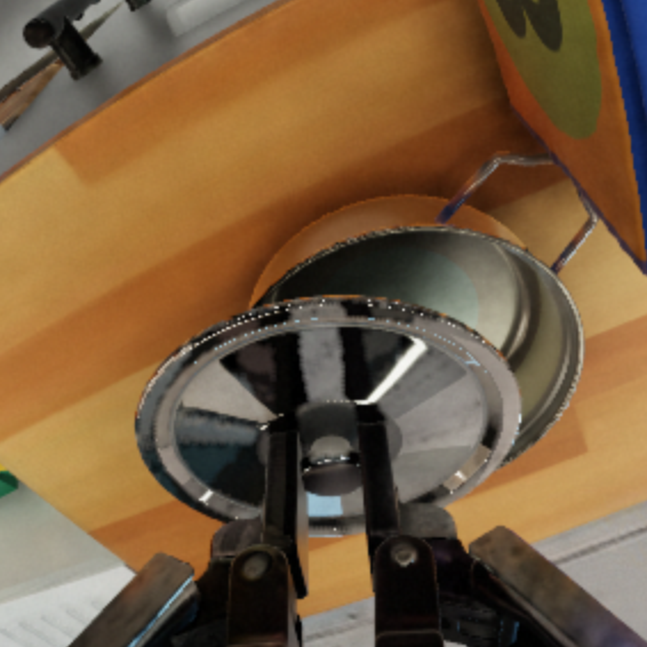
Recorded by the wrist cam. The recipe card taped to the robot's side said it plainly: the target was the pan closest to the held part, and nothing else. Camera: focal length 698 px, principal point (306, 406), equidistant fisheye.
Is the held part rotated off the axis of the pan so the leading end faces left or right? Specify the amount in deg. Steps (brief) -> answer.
Leading end at (330, 434)
10 mm back along its center line: (332, 467)
If it were straight, that would be at (332, 464)
The difference has a component of 0.6 px left
At about 4.03 px/mm, that's 0.6 / 4.03 = 0.1 mm
Its back end leans asin(0.1 / 10) = 1° that way, so its leading end points right
So: 1° right
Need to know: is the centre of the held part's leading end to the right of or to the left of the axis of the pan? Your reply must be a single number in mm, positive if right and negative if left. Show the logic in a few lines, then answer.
Leading end at (330, 434), pan at (410, 385)
Gap along the axis ≈ 15.0 mm
Pushed straight on, it lands at (326, 394)
Its miss has a component of 84.3 px left
Scale that way ≈ 3.68 px/mm
Offset = 84.3 / 3.68 = 22.9 mm
So: -22.9
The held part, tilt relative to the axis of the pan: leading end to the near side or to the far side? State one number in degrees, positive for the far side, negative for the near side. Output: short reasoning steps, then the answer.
Leading end at (330, 434)
10 mm back along its center line: (332, 467)
If it were straight, that would be at (332, 464)
The difference has a component of 2.9 px to the far side
At about 2.63 px/mm, that's 2.9 / 2.63 = 1.1 mm
Its back end leans asin(1.1 / 10) = 6° that way, so its leading end points to the near side
So: -6
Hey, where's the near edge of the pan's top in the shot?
(394, 227)
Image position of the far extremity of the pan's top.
(419, 496)
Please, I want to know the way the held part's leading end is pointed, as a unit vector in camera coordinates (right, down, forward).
[-0.04, -0.78, 0.63]
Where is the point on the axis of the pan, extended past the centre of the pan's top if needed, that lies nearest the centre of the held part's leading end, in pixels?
(419, 425)
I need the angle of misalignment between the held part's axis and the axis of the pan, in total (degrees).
6
